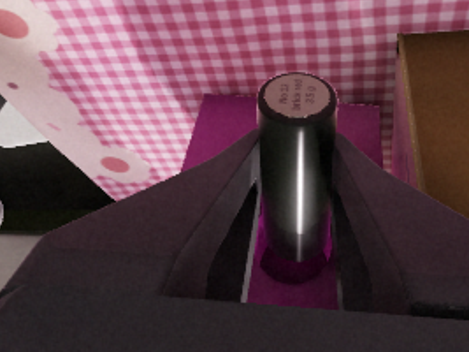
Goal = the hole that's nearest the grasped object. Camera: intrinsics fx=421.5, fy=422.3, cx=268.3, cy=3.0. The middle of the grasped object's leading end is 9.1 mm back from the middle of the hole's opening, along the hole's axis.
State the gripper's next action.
Tilt the grasped object's back end 2 deg left and 13 deg closer to the camera, pivoting on its leading end. Then push it straight in.
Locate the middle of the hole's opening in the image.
(291, 239)
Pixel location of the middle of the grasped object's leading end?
(296, 228)
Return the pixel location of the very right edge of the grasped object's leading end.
(329, 227)
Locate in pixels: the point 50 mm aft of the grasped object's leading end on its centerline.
(296, 104)
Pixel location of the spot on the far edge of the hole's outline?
(289, 199)
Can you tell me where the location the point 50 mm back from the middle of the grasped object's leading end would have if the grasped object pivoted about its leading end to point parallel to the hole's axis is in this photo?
(291, 139)
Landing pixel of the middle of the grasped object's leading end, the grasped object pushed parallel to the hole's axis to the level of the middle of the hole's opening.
(296, 239)
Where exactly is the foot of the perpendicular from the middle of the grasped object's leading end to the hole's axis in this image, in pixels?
(291, 227)
